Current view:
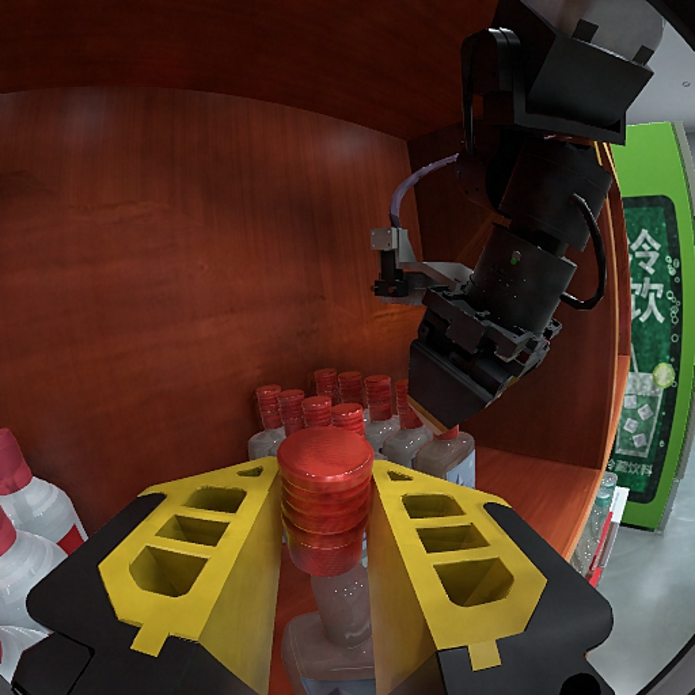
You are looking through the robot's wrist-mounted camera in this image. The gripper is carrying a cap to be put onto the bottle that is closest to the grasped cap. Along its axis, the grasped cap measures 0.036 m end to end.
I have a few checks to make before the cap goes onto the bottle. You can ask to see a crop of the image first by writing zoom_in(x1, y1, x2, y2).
zoom_in(210, 370, 470, 630)
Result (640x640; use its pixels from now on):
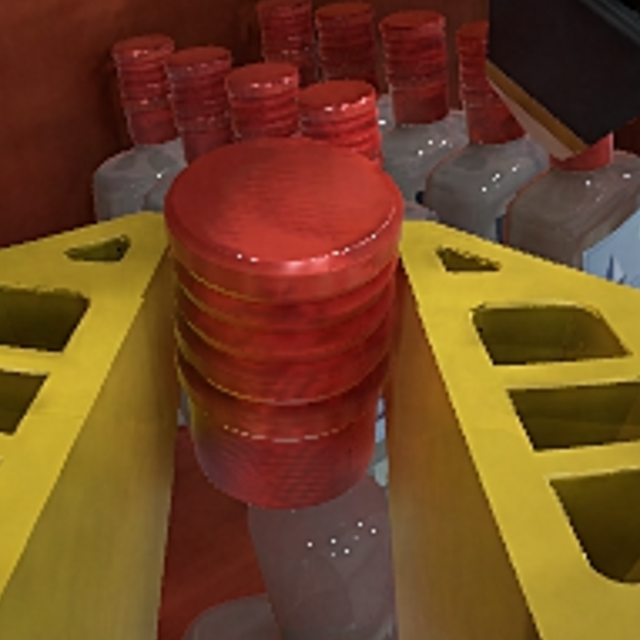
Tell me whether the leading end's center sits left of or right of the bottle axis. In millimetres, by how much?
Left, 2.3 mm
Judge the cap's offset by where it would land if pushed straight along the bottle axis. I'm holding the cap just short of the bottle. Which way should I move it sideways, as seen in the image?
Right.
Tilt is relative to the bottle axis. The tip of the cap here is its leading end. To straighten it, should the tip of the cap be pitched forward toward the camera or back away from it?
The tip should be pitched forward toward the camera.
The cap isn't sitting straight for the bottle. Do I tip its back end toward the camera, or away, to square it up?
Away
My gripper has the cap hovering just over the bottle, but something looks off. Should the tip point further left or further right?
Further right.
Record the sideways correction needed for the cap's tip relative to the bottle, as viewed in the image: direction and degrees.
Right, 7°
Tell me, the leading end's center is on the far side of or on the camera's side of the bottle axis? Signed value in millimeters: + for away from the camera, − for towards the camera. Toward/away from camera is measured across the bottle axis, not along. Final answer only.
-4.1
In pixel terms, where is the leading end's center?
(284, 443)
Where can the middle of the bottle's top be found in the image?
(316, 508)
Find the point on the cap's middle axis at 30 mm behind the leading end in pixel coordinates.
(283, 247)
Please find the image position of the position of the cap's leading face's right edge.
(372, 433)
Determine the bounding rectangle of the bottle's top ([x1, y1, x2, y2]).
[247, 462, 386, 559]
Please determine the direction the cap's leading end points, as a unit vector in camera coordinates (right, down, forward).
[-0.03, 0.95, 0.30]
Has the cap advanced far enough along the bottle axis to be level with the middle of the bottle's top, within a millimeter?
No
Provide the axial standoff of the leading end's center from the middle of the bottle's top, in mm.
16.8 mm
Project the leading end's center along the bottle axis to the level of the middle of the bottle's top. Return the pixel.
(304, 533)
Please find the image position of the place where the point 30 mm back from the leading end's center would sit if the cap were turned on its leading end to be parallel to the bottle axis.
(242, 226)
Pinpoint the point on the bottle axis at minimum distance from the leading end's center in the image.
(298, 418)
